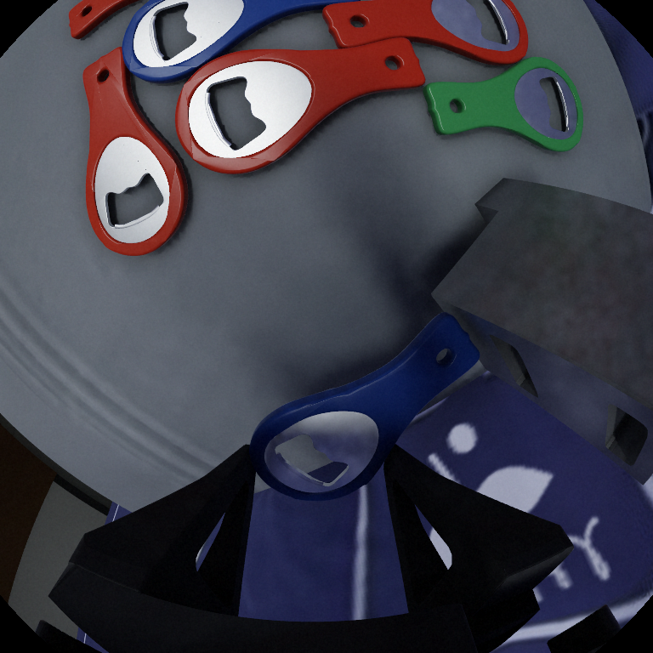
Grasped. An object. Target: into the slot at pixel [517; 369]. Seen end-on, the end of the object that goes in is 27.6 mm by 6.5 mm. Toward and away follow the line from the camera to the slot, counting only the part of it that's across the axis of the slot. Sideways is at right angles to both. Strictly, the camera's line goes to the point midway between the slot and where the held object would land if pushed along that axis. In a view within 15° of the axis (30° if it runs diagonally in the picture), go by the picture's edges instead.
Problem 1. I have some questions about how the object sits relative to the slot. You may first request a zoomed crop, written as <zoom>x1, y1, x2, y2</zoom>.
<zoom>260, 210, 610, 560</zoom>
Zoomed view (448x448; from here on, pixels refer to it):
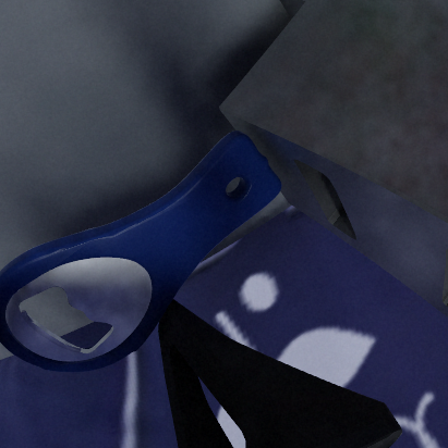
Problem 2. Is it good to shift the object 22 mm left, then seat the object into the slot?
No. That move goes the wrong way. Tilt the object's tail end 7° right and 3° towards the camera, pivoting on its leading end. Twist it 11° clockwise, as seen from its tail end. Shift the object 22 mm right. Then guide it straight in.
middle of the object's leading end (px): [263, 155]
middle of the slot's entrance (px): [329, 203]
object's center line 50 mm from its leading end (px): [124, 277]
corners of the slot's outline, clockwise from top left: [291, 156], [329, 176], [359, 243], [329, 222]
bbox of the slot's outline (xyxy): [291, 156, 359, 243]
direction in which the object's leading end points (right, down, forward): [0.72, -0.67, -0.17]
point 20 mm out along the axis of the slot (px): [278, 264]
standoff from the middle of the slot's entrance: 2 mm
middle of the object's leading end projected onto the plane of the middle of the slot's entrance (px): [267, 151]
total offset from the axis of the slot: 22 mm
